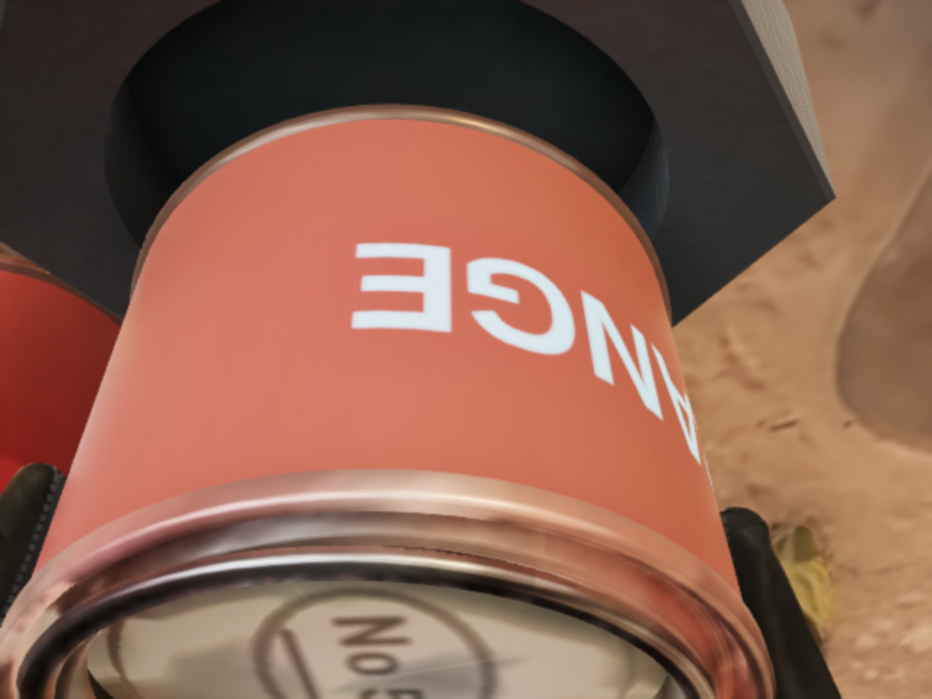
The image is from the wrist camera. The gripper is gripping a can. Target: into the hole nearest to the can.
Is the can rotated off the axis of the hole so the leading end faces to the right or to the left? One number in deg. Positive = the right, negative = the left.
1
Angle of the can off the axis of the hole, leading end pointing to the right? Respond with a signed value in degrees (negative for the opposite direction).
1
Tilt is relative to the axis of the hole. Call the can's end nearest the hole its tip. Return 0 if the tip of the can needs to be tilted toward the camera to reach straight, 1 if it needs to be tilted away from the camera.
0
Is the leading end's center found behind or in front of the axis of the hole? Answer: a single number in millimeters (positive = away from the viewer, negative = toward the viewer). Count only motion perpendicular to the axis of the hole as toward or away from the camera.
8.0
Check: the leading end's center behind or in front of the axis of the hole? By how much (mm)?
Behind, 8.0 mm
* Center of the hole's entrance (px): [390, 208]
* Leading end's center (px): [403, 344]
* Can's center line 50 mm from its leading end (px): [385, 633]
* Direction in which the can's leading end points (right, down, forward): [0.00, -0.66, 0.75]
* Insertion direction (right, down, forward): [0.00, -0.84, 0.54]
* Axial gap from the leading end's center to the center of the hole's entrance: 19.7 mm
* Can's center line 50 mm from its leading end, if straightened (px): [388, 681]
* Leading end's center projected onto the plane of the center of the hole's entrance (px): [407, 242]
